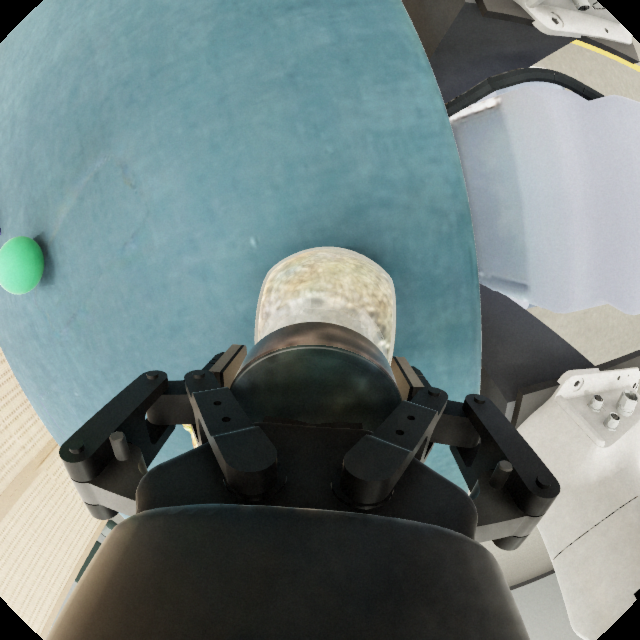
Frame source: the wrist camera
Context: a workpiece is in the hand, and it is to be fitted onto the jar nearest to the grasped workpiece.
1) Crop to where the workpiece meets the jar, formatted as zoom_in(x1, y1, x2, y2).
zoom_in(190, 260, 430, 500)
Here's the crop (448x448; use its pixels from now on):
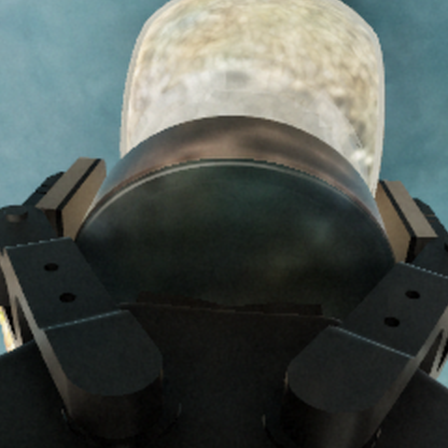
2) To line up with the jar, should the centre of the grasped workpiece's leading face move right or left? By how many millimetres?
left, 0.3 mm
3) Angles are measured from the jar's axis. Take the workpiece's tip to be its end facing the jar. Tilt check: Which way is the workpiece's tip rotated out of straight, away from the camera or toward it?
The tip is rotated 4° away from the camera.
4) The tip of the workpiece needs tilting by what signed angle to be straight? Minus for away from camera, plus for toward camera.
+4°
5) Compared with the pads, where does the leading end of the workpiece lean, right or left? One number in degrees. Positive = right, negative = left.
0
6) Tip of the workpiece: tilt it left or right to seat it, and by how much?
Right by 3°
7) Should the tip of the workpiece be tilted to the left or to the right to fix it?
The tip should be tilted to the right.
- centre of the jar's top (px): (236, 233)
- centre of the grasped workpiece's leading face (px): (234, 253)
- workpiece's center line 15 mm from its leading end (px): (232, 295)
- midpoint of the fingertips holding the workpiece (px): (238, 198)
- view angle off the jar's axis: 36°
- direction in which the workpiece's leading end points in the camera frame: [0.02, -0.33, 0.94]
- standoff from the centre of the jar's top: 5.7 mm
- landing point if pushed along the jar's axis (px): (237, 238)
